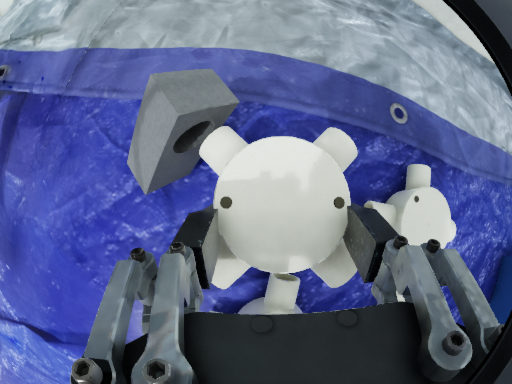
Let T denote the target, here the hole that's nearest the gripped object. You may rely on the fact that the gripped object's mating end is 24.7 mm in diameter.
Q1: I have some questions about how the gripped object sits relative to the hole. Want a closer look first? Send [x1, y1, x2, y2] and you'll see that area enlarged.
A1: [130, 80, 340, 290]
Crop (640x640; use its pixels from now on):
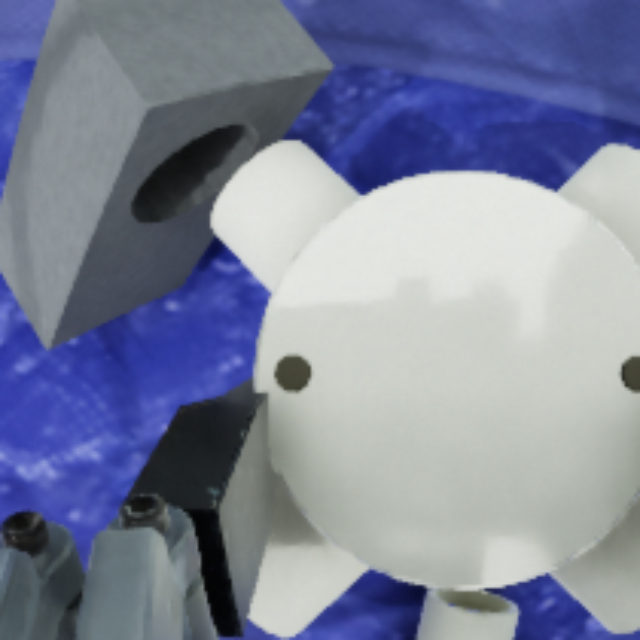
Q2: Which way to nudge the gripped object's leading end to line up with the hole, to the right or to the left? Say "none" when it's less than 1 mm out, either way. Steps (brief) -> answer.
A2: Leading end at (257, 186), hole at (195, 175)
Gap along the axis ≈ 9.4 mm
Pushed straight in, it lands at (231, 151)
Its miss has a component of 43.4 px to the right
Scale that way ≈ 5.03 px/mm
Offset = 43.4 / 5.03 = 8.6 mm
Final answer: left
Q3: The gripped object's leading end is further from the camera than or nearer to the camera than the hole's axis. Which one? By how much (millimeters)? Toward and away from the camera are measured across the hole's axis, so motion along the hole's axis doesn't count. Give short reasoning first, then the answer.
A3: Leading end at (257, 186), hole at (195, 175)
Gap along the axis ≈ 9.4 mm
Pushed straight in, it lands at (231, 151)
Its miss has a component of 1.3 px further from the camera
Scale that way ≈ 1.89 px/mm
Offset = 1.3 / 1.89 = 0.7 mm
Final answer: further, 0.7 mm
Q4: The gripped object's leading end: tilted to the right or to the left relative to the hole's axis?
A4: left
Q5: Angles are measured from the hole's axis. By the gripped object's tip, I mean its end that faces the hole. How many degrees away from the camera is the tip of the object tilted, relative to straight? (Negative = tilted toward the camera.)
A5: 5°
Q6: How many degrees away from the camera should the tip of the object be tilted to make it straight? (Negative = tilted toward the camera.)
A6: -5°
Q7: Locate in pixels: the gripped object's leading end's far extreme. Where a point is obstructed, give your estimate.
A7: (270, 205)
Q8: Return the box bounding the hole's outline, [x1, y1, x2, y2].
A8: [131, 124, 257, 222]
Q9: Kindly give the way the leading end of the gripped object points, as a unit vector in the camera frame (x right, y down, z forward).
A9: [-0.70, -0.70, 0.12]
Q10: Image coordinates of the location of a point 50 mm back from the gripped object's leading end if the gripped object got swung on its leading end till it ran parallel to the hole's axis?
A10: (409, 394)
